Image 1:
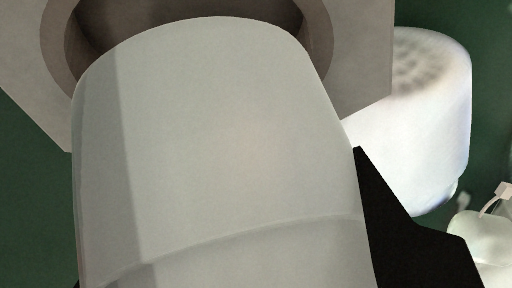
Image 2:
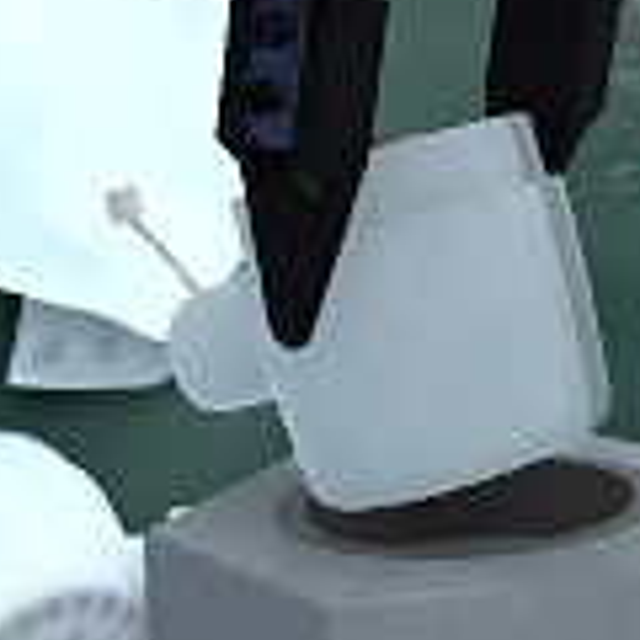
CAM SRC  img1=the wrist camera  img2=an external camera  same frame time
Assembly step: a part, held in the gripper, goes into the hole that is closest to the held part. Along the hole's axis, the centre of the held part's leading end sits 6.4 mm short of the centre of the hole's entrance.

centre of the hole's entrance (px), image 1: (192, 62)
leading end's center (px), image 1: (192, 82)
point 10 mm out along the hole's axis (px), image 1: (192, 94)
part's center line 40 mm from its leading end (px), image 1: (233, 250)
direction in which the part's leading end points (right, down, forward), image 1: [-0.26, -0.89, 0.37]
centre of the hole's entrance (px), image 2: (470, 497)
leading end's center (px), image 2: (469, 461)
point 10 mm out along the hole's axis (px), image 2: (468, 440)
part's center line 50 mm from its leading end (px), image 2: (388, 187)
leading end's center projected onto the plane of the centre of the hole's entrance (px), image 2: (470, 497)
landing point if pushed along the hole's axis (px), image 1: (192, 62)

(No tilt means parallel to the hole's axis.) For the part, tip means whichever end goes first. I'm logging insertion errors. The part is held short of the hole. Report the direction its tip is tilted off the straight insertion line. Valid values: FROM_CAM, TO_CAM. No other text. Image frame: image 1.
TO_CAM

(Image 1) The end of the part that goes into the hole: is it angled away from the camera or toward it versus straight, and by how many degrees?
Toward the camera, 9°

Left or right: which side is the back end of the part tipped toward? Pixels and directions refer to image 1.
Right
